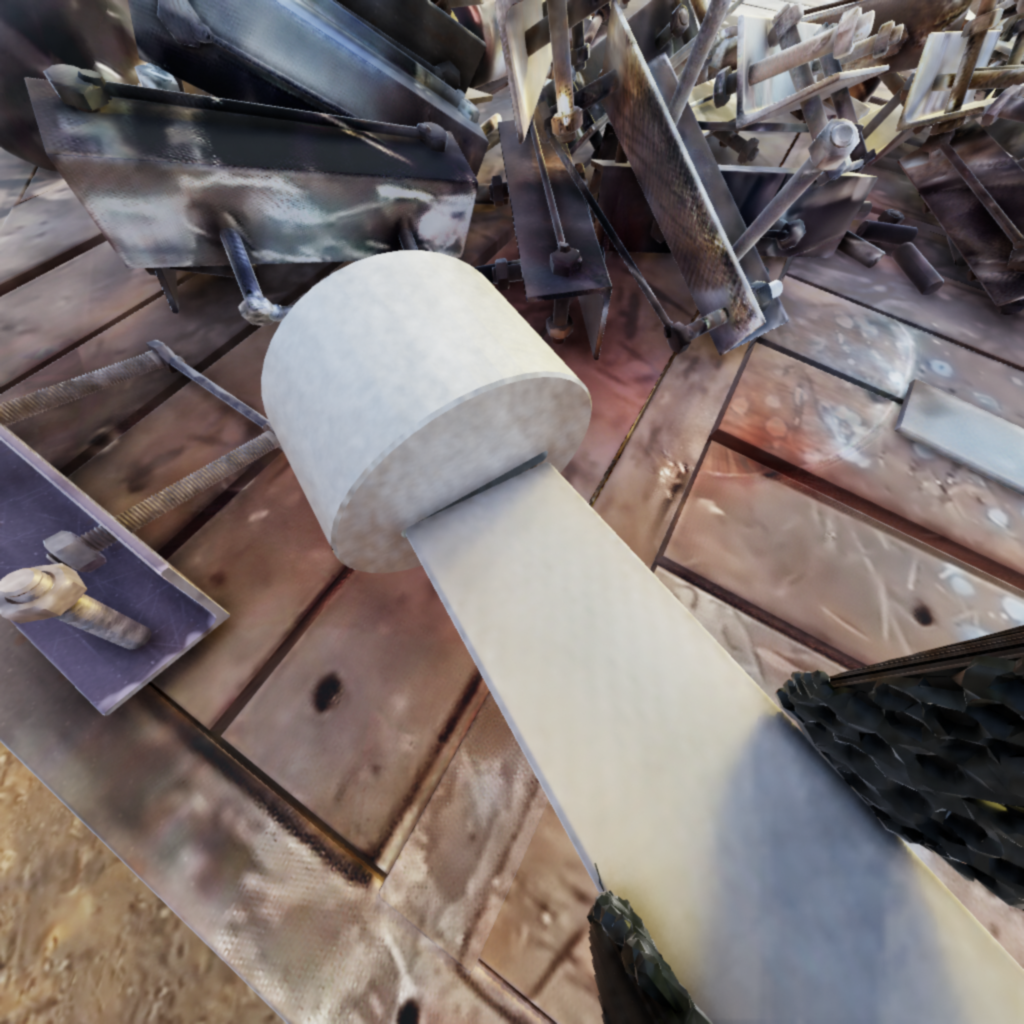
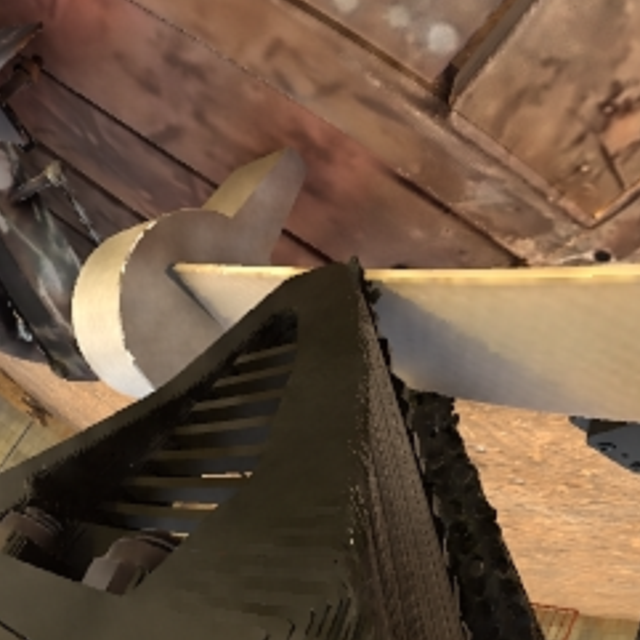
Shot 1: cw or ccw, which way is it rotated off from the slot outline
cw

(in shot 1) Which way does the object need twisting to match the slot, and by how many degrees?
Counterclockwise, 5°

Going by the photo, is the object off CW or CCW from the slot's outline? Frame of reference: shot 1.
It's off 5° CW.

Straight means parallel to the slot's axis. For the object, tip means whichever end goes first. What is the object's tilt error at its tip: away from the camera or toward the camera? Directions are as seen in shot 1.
The tip is off by 11° away from the camera.

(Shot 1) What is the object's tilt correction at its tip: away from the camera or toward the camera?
The tip needs 11° toward the camera.
